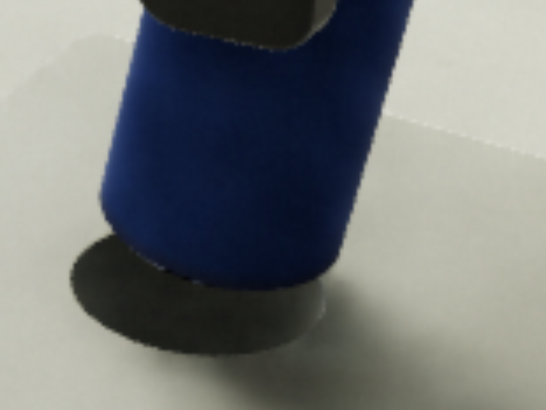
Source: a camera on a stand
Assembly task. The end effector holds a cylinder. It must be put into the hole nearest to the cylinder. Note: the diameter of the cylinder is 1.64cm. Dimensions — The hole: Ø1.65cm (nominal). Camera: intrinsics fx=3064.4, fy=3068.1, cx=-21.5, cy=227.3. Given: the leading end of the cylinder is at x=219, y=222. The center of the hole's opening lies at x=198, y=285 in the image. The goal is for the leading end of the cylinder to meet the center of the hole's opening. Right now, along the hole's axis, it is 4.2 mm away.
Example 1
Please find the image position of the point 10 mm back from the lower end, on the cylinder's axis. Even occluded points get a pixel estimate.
x=252, y=96
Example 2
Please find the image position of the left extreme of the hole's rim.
x=71, y=272
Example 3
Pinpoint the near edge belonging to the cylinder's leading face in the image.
x=211, y=291
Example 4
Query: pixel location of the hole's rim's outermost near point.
x=190, y=353
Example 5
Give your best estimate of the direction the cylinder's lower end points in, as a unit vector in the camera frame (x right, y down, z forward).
[-0.17, 0.81, 0.55]
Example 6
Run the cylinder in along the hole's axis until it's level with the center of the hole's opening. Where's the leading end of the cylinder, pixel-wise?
x=213, y=276
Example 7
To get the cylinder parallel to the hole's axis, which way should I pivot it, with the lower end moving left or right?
Right
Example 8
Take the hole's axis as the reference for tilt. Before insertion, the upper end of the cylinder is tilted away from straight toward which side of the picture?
Right
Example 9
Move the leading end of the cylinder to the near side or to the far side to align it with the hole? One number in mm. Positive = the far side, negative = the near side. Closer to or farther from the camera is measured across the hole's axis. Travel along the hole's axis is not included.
-1.4
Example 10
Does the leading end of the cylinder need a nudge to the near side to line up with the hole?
Yes
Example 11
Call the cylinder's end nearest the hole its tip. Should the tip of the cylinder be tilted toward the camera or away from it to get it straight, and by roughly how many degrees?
Toward the camera, 3°
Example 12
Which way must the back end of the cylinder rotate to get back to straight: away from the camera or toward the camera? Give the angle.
Away from the camera, 3°
